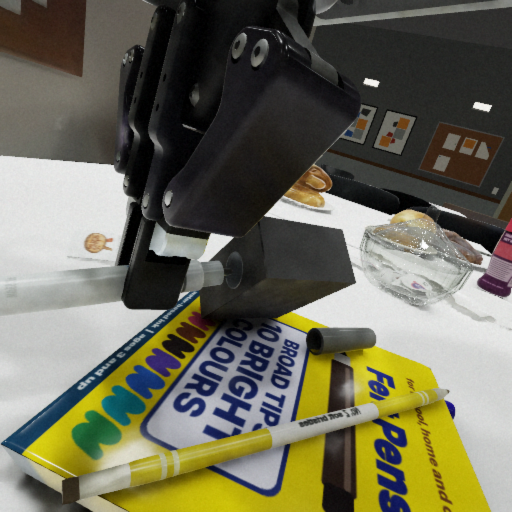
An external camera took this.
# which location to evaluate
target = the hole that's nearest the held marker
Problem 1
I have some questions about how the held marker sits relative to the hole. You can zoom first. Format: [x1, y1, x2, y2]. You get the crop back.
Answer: [160, 220, 260, 320]
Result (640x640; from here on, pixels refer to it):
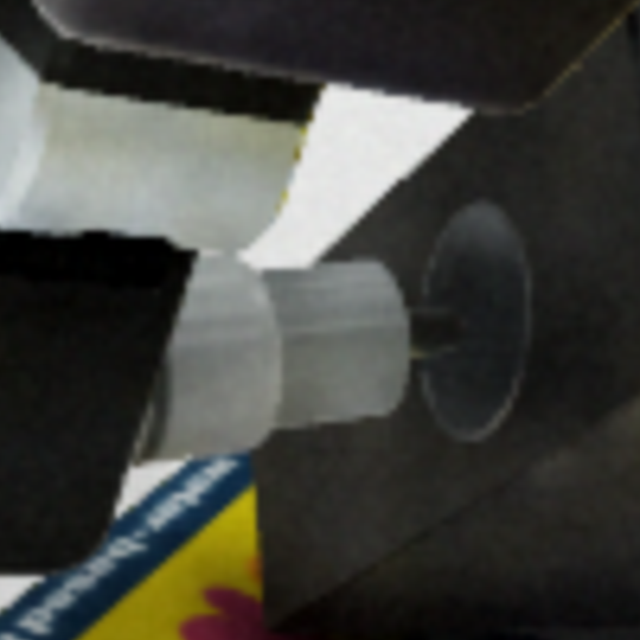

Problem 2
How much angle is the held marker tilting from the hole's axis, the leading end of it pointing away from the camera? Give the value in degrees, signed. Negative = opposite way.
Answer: 2.1

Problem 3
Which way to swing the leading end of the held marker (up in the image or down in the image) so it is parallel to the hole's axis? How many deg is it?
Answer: 8.8° down

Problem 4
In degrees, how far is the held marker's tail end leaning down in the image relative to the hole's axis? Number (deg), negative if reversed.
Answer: 8.8
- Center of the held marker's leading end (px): (464, 327)
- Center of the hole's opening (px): (472, 321)
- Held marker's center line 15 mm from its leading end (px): (286, 347)
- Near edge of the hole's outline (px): (526, 325)
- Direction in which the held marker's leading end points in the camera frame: [0.83, -0.07, 0.55]
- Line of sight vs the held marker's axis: 60.7°

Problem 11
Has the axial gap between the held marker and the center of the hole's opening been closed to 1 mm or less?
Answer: Yes
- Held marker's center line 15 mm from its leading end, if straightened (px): (283, 315)
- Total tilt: 9.1°
